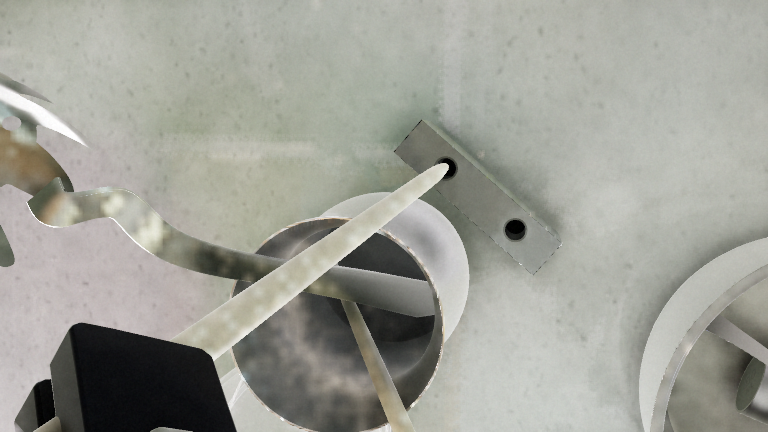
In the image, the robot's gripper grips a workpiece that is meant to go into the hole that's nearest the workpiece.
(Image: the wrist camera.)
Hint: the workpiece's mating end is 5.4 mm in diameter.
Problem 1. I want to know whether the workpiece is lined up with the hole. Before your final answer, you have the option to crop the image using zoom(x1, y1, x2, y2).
zoom(420, 100, 520, 200)
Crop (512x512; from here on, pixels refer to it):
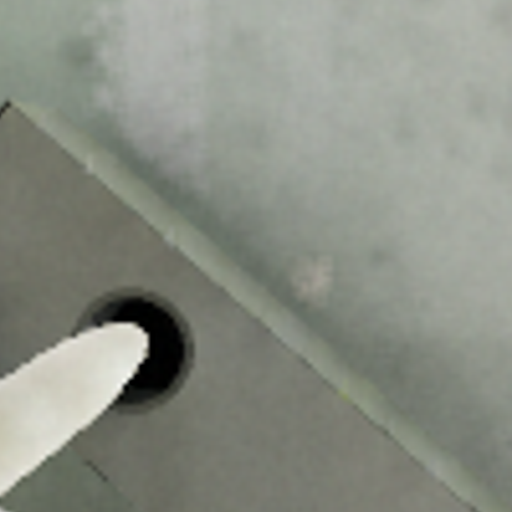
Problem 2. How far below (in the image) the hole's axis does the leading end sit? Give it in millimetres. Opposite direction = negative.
-4
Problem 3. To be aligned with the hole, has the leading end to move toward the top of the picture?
No
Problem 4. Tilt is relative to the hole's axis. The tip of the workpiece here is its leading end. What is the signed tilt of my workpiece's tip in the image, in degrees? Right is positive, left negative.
8°
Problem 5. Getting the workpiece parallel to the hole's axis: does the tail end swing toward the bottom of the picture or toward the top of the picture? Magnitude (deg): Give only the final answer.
7° up
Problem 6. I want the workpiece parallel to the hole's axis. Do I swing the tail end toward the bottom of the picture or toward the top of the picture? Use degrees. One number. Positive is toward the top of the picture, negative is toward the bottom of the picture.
7
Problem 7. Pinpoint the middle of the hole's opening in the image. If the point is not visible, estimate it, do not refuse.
[131, 350]
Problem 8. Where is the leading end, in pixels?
[130, 340]
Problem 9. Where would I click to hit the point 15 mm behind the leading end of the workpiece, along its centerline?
[81, 376]
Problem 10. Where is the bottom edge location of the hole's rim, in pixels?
[131, 404]
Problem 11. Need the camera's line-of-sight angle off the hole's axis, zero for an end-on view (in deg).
5
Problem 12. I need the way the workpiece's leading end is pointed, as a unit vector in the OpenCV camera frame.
[0.28, -0.21, 0.94]
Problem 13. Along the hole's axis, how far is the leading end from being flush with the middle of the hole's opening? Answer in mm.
Unclear from nearly end-on: roughly 106 to 151 mm. A look from the side would help.
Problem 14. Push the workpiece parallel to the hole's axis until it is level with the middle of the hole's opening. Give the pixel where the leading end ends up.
[228, 306]
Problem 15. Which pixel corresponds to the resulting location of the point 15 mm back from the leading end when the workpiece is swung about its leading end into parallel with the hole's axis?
[112, 347]
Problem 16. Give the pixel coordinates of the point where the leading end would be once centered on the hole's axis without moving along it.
[1, 399]
